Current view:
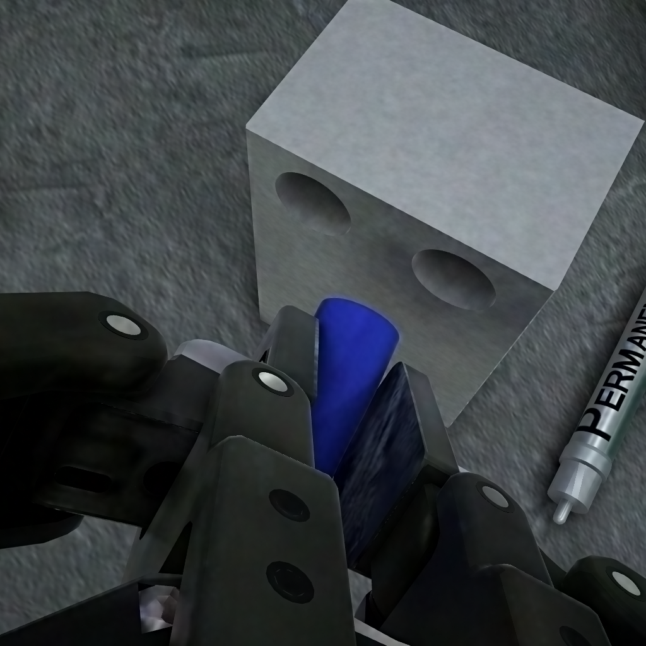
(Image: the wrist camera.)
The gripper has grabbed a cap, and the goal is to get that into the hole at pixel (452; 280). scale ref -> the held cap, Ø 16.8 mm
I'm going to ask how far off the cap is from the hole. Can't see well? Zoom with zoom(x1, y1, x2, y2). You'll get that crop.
zoom(230, 170, 590, 530)
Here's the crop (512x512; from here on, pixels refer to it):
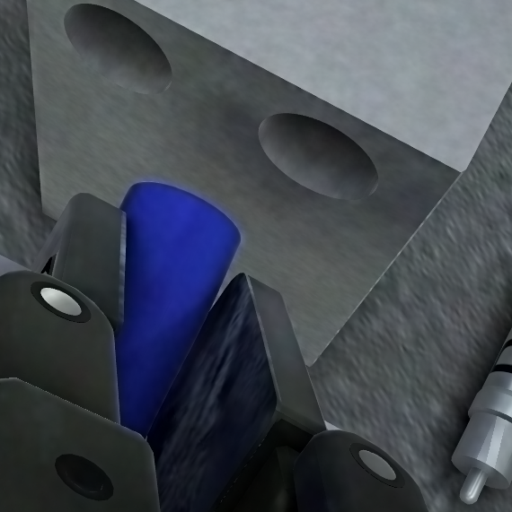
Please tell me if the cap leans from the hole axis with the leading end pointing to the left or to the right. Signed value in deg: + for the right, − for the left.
-6
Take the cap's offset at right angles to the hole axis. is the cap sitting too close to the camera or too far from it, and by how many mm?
too far from the camera, 2.6 mm
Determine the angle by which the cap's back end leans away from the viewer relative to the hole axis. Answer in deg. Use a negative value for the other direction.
4
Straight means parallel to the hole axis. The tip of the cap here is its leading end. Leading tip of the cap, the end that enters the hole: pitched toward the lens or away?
Toward the lens
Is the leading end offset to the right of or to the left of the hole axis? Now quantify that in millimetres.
left, 11.2 mm
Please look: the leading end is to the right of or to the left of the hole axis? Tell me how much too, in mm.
left, 11.2 mm
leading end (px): (186, 212)
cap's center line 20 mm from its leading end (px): (121, 344)
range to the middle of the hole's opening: 14.3 cm
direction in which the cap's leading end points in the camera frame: [0.43, -0.85, 0.30]
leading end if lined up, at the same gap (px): (262, 249)
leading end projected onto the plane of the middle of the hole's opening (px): (242, 124)
